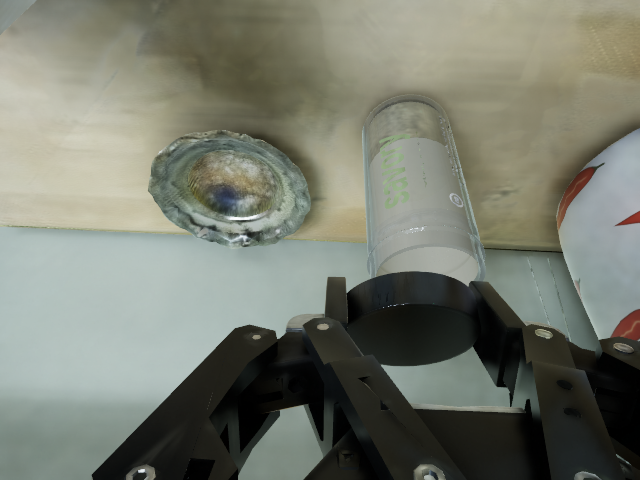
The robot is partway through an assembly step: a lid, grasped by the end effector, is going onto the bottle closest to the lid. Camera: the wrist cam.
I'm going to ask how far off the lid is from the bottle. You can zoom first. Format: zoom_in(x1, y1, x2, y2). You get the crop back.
zoom_in(200, 140, 510, 450)
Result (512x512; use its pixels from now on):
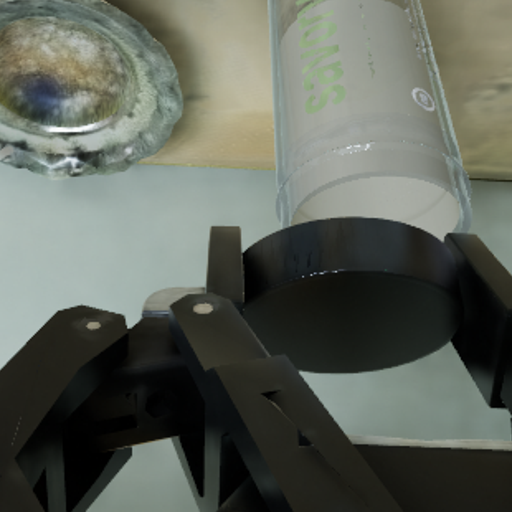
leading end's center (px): (340, 278)
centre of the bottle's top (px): (374, 229)
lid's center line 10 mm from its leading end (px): (344, 318)
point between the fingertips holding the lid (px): (335, 262)
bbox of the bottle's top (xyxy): [280, 170, 472, 277]
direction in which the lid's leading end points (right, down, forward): [0.03, -0.78, 0.63]
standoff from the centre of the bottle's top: 15.4 mm
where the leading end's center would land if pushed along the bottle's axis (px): (334, 223)
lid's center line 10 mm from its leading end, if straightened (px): (344, 318)
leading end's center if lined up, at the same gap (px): (383, 284)
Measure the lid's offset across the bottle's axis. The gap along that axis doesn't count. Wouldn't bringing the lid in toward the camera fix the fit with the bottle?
No
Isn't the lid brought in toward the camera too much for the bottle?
Yes
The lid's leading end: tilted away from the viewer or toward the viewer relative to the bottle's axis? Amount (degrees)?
toward, 1°
